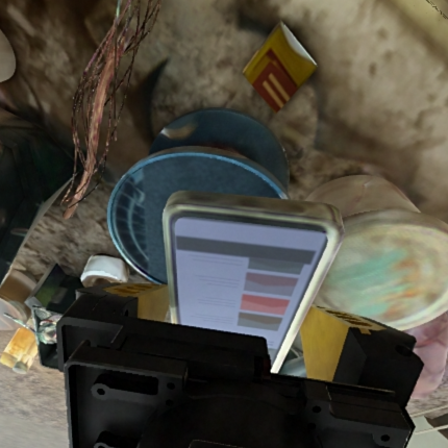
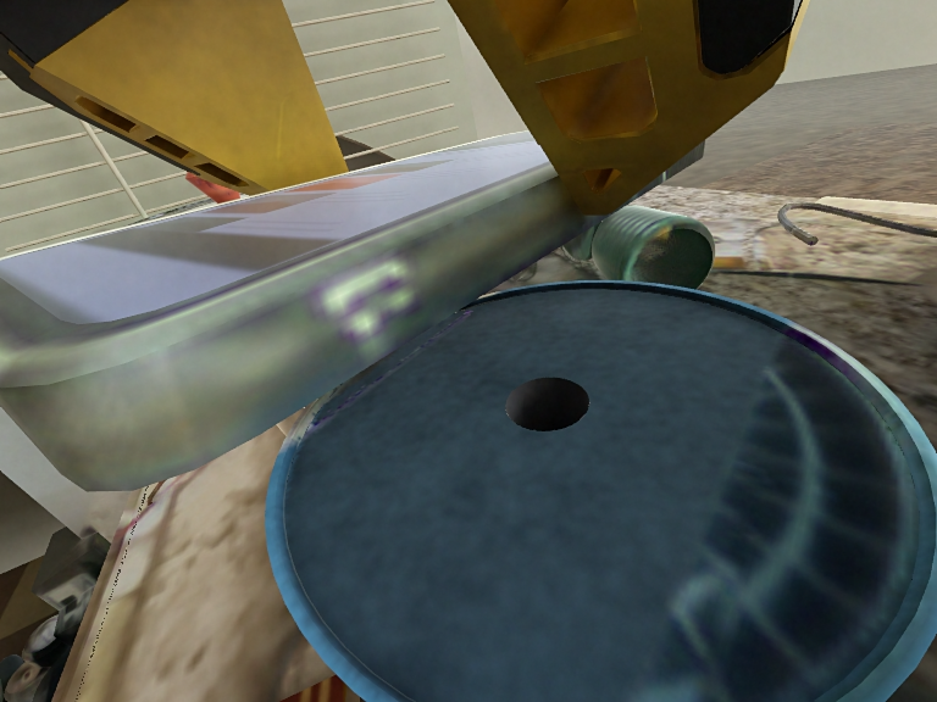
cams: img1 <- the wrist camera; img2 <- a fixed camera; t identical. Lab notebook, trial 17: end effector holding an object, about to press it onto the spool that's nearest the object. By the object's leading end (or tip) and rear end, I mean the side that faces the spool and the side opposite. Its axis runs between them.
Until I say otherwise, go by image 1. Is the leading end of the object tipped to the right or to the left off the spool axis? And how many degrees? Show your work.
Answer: Leading end at (234,301)
10 mm back along its center line: (233,315)
If it were straight, that would be at (233,315)
The difference has a component of 0.2 px to the left
At about 1.63 px/mm, that's 0.2 / 1.63 = 0.1 mm
Its rear end leans asin(0.1 / 10) = 1° that way, so its leading end points to the right
Final answer: Right, 1°
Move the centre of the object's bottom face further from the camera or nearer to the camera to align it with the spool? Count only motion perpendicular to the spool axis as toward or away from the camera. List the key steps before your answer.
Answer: Image 1: leading end at (234,301), spool at (200,237)
Image 2: leading end at (458,216), spool at (544,400)
Let g be the gap along the axis, d the offset away from image 1's camera, and s the offset to the right in image 1
s ≈ 28.8 mm
In image 1 it looks 35.3 mm out along the axis: 0.68 g + 0.73 d - 0.07 s = 35.3
In image 2 it looks -15.5 mm across the axis (right is positive): 0.58 d - 0.81 s = -15.5
Solving: g = 40.4 mm, d = 13.5 mm
Final answer: Nearer
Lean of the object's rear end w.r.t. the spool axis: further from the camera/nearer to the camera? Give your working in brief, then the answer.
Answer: If it were straight, the object would be seen about 54° from end-on
It's seen about 58° from end-on
Its rear end leans 58 - 54 = 4° further from the camera, so its leading end points nearer to the camera
Final answer: Further
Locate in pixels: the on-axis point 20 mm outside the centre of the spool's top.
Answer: (196,257)
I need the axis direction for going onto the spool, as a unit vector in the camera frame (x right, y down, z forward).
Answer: [0.12, -0.68, 0.73]
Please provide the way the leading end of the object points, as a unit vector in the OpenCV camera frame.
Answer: [0.14, -0.72, 0.68]
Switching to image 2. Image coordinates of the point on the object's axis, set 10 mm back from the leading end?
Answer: (451,173)
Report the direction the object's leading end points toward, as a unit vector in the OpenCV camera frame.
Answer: [0.15, 0.86, 0.48]
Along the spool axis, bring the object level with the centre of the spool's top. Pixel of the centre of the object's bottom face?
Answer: (486,348)
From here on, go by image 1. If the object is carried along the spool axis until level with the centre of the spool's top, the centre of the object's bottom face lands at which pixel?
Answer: (238,256)
